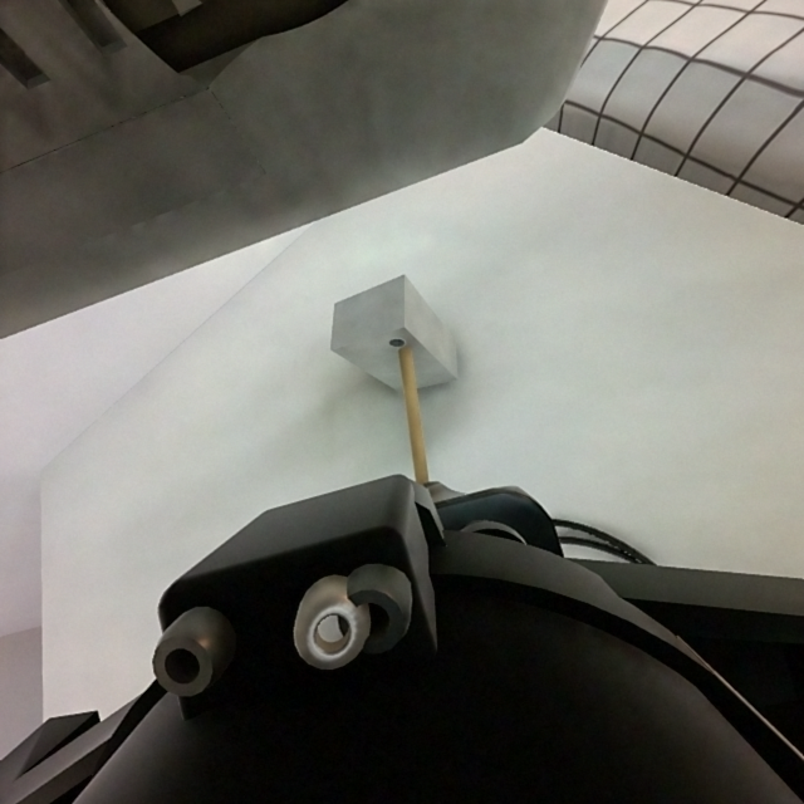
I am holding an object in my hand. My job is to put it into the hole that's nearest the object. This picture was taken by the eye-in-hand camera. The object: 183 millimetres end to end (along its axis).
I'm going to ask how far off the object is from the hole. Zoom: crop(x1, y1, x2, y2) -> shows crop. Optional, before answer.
crop(340, 300, 470, 430)
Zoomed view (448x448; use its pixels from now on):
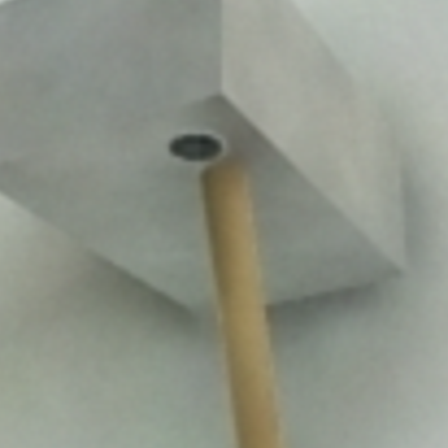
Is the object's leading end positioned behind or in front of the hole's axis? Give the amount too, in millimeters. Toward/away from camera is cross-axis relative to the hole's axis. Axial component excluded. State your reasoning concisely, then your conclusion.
Leading end at x=222, y=173, hole at x=195, y=147
Gap along the axis ≈ 2.0 mm
Pushed straight in, it lands at x=222, y=161
Its miss has a component of 13.5 px away from the viewer
Scale that way ≈ 3.52 px/mm
Offset = 13.5 / 3.52 = 3.8 mm
So: Behind, 3.8 mm
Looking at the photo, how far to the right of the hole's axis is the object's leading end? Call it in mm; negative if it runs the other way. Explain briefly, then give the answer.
Leading end at x=222, y=173, hole at x=195, y=147
Gap along the axis ≈ 2.0 mm
Pushed straight in, it lands at x=222, y=161
Its miss has a component of 26.6 px to the right
Scale that way ≈ 6.97 px/mm
Offset = 26.6 / 6.97 = 3.8 mm
So: 3.8
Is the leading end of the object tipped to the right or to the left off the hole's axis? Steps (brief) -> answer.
Leading end at x=222, y=173
30 mm back along its center line: x=248, y=368
If it were straight, that would be at x=222, y=371
The difference has a component of 26.4 px to the right
At about 7.41 px/mm, that's 26.4 / 7.41 = 3.6 mm
Its tail end leans asin(3.6 / 30) = 7° that way, so its leading end points to the left
So: Left
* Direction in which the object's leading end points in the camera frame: [-0.12, -0.93, 0.34]
